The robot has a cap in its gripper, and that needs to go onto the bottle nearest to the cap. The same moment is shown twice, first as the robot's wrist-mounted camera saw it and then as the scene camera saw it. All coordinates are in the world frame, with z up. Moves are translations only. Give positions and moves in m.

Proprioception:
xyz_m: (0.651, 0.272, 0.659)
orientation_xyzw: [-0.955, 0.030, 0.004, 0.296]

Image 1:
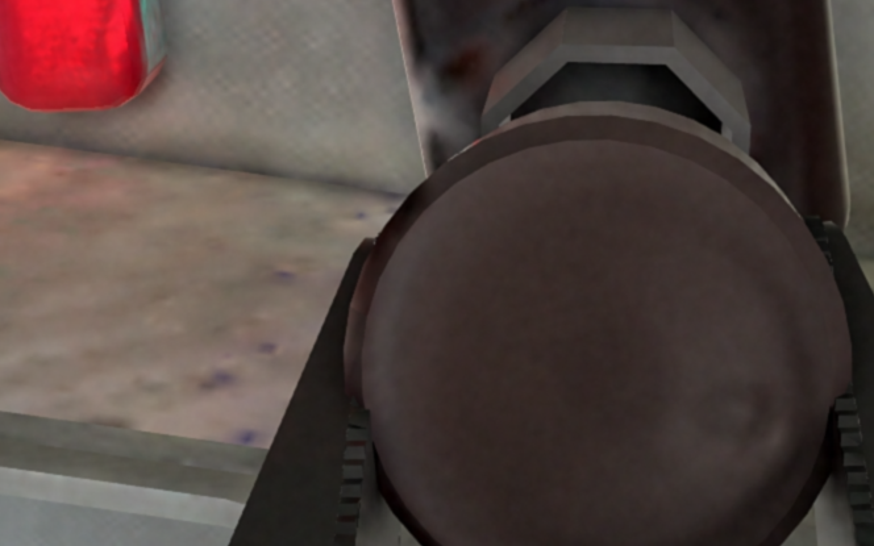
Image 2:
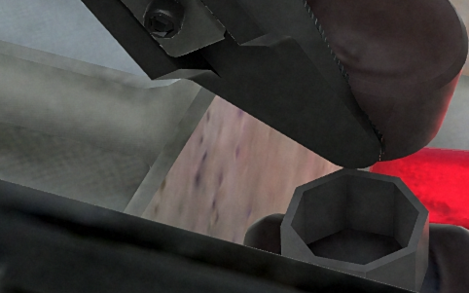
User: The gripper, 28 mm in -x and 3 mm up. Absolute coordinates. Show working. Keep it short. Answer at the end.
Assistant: Now at (0.651, 0.272, 0.659)
Move by (-0.028, 0.000, 0.003)
x: 0.651 - 0.028 = 0.623
y: 0.272 + 0.000 = 0.272
z: 0.659 + 0.003 = 0.662
Final answer: (0.623, 0.272, 0.662)
